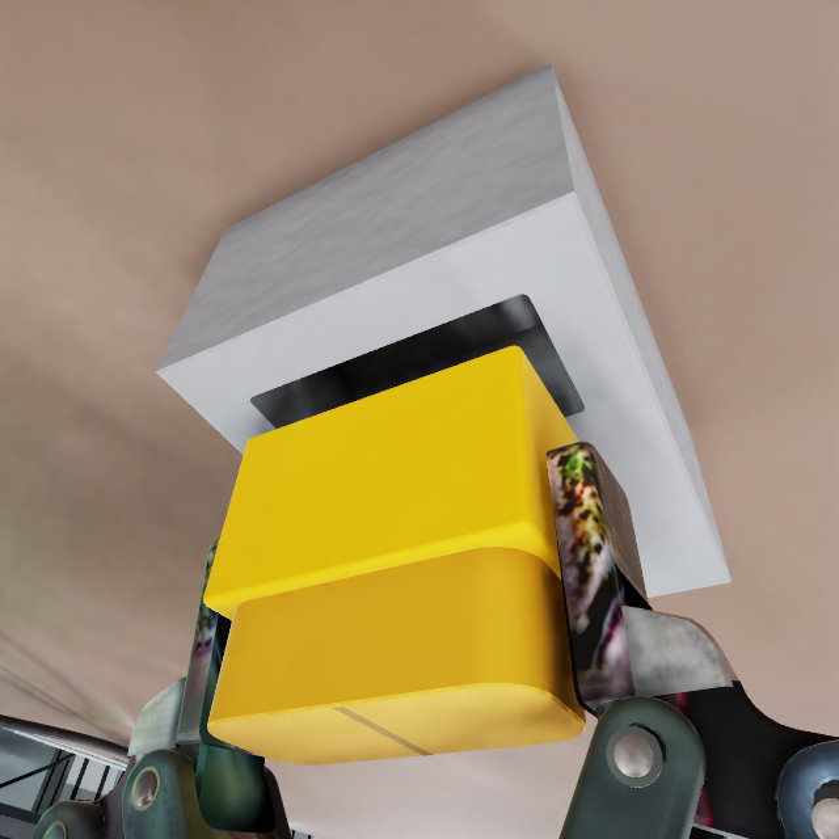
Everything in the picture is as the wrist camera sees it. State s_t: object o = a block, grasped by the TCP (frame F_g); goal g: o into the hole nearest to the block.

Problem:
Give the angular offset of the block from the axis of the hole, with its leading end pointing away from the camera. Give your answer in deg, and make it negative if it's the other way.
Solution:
-4

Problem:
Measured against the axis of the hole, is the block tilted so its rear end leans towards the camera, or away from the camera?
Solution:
away

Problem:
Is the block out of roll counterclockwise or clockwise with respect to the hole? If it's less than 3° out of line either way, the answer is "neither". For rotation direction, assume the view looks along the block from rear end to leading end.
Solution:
neither

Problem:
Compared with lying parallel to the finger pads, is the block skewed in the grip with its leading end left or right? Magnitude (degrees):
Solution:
0°

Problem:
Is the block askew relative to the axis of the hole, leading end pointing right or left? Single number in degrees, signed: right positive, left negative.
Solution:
-1
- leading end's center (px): (410, 441)
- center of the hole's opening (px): (414, 404)
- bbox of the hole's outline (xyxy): [247, 291, 587, 487]
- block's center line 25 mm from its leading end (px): (401, 548)
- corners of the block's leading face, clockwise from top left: (244, 439), (518, 342), (581, 443), (331, 512)
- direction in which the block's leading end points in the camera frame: [0.05, -0.77, 0.64]
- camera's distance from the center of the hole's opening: 14.9 cm
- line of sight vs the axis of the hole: 45°
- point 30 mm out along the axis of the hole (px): (403, 518)
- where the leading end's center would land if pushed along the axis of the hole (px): (413, 407)
